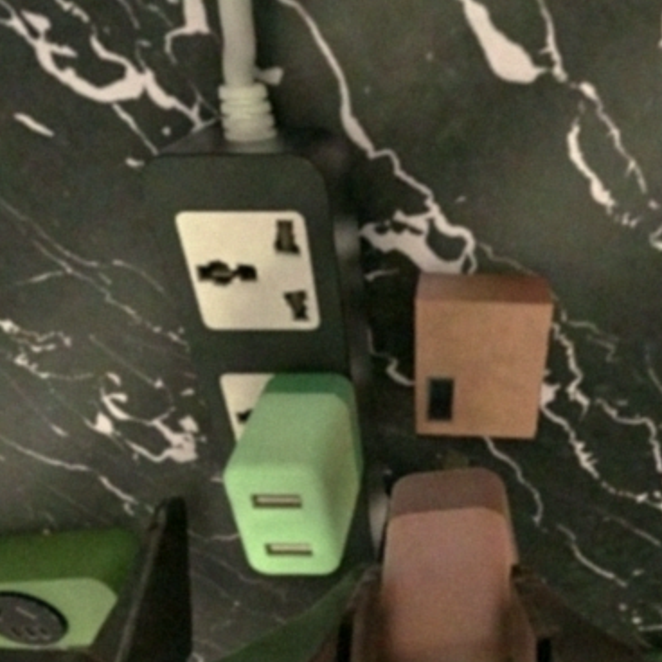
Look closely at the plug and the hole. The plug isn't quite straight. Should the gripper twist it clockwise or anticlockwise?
clockwise
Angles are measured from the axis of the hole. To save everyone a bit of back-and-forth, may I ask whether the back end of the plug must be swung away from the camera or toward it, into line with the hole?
Toward
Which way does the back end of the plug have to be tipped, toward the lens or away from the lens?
Toward the lens
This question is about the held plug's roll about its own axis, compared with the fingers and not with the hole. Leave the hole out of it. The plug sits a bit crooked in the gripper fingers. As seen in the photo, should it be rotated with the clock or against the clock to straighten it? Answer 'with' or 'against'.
with
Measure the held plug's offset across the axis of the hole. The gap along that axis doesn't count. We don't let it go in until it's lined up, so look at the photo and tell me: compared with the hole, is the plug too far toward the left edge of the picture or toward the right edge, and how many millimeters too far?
Toward the right edge, 7.0 mm
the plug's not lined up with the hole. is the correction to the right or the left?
to the left
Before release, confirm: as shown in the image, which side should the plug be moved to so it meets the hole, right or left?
Left
